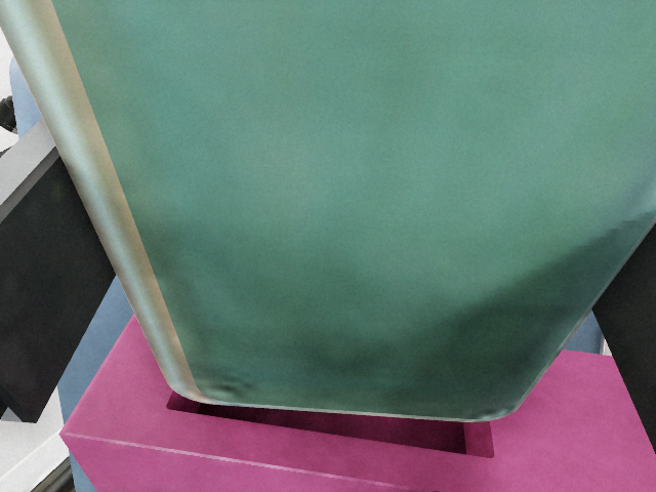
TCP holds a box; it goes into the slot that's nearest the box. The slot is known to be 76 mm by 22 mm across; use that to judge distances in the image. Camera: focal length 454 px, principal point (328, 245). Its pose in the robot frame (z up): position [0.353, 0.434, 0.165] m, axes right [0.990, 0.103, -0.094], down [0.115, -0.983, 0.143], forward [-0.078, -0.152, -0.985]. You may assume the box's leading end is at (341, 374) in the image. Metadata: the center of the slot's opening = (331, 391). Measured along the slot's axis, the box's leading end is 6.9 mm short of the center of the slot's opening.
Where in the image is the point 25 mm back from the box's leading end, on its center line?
(347, 311)
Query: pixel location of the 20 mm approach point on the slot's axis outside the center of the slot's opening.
(335, 339)
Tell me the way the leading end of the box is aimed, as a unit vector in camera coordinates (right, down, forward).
[-0.03, 0.69, 0.72]
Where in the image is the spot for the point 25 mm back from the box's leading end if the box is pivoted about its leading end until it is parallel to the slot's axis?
(348, 301)
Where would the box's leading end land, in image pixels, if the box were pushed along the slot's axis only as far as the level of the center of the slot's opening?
(339, 390)
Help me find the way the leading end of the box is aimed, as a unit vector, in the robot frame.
[0.00, -0.79, -0.61]
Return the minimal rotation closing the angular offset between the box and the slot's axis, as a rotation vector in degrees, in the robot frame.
[-6, 0, 0]
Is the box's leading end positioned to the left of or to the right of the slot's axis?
right
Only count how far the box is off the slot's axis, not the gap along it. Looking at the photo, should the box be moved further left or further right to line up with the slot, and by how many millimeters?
Further left, 2.0 mm
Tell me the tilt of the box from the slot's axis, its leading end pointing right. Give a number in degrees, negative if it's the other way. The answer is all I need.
0
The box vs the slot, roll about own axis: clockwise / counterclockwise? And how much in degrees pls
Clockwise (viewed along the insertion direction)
5° counterclockwise
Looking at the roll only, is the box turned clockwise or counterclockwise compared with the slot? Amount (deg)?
5° counterclockwise
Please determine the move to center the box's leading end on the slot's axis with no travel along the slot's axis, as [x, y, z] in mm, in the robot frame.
[-1.9, -0.3, 0.4]
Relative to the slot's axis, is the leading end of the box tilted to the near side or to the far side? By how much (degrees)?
6° to the far side
